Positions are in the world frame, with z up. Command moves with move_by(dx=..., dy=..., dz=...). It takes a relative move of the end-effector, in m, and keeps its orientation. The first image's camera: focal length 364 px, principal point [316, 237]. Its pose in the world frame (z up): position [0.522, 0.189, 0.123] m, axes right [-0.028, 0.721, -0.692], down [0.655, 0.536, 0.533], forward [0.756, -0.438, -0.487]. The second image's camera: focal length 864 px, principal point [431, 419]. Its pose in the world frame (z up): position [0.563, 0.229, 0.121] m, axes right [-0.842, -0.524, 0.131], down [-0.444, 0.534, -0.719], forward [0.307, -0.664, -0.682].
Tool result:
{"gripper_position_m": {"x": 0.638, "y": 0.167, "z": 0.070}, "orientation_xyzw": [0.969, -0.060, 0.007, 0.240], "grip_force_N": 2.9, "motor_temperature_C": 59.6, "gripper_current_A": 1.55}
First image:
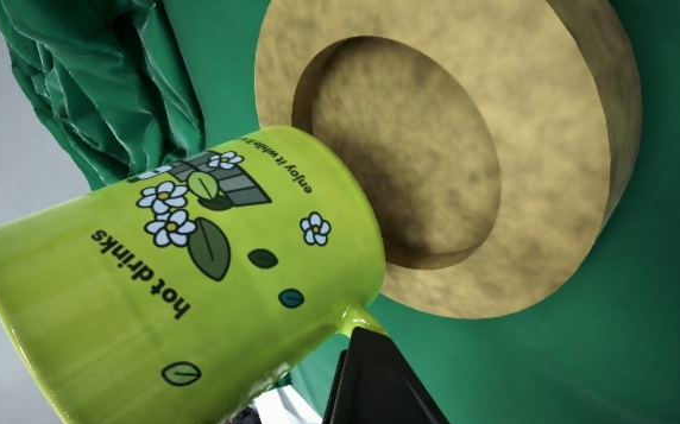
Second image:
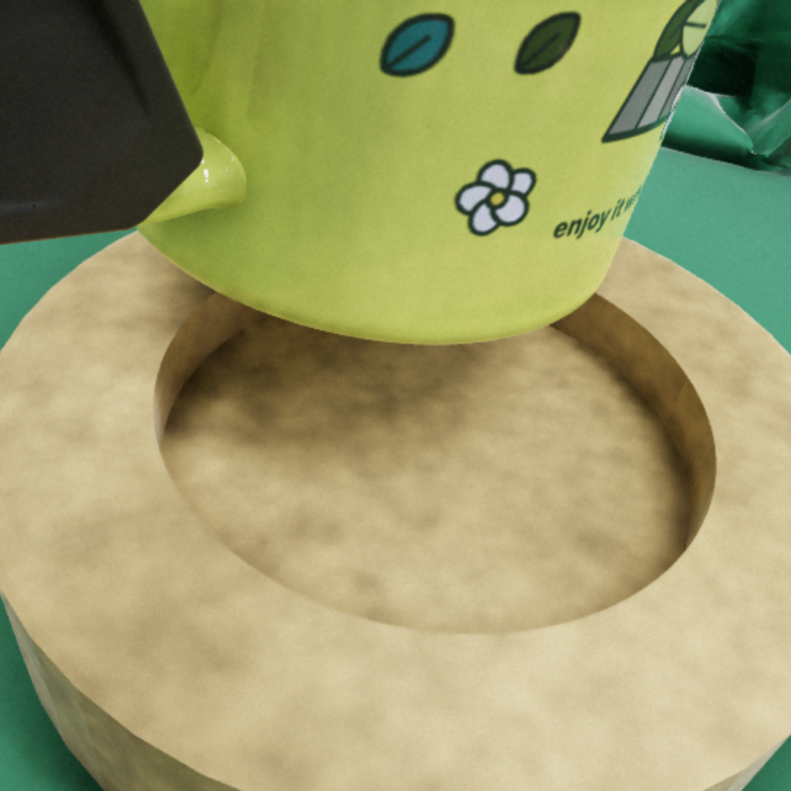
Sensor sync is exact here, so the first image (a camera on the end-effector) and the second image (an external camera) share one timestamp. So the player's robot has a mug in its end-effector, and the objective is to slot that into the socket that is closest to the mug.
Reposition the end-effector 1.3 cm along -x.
move_by(dx=-0.013, dy=0.000, dz=0.000)
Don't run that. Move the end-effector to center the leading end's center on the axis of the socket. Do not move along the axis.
move_by(dx=-0.027, dy=0.016, dz=0.000)
